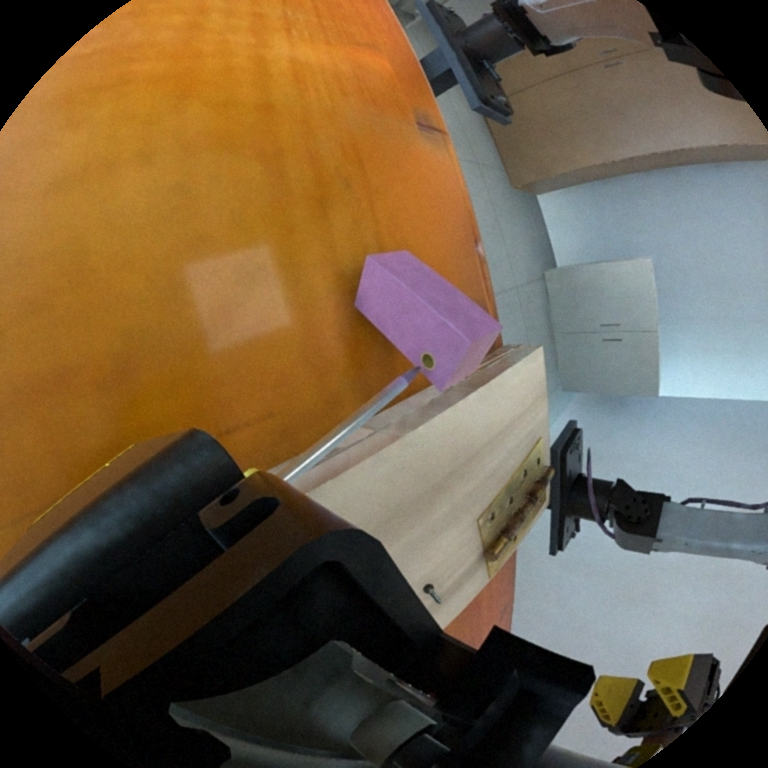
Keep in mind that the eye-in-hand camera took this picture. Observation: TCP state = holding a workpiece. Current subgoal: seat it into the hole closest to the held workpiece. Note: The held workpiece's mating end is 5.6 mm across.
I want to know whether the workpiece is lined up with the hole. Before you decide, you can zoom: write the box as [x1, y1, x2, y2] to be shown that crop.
[360, 320, 460, 420]
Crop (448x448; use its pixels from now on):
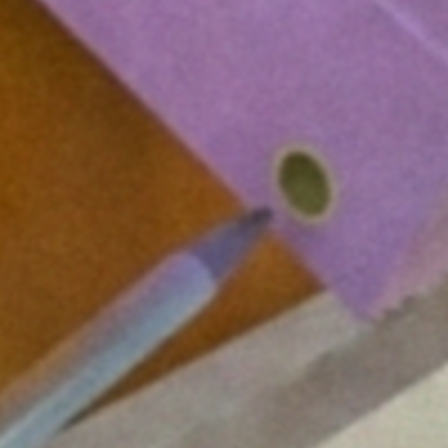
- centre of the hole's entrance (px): (304, 184)
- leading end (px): (269, 213)
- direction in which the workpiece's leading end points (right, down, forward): [0.64, -0.50, 0.58]
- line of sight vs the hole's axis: 46.7°
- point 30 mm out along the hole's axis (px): (76, 292)
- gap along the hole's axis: 3 mm
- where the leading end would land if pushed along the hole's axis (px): (288, 203)
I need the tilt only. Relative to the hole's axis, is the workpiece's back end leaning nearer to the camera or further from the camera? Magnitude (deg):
nearer, 1.8°
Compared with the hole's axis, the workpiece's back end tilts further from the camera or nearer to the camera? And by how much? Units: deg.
nearer, 1.8°
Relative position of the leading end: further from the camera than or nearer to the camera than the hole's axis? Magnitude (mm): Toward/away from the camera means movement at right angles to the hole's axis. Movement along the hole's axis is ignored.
further, 3 mm
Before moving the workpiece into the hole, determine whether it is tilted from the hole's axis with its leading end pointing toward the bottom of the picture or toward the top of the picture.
up
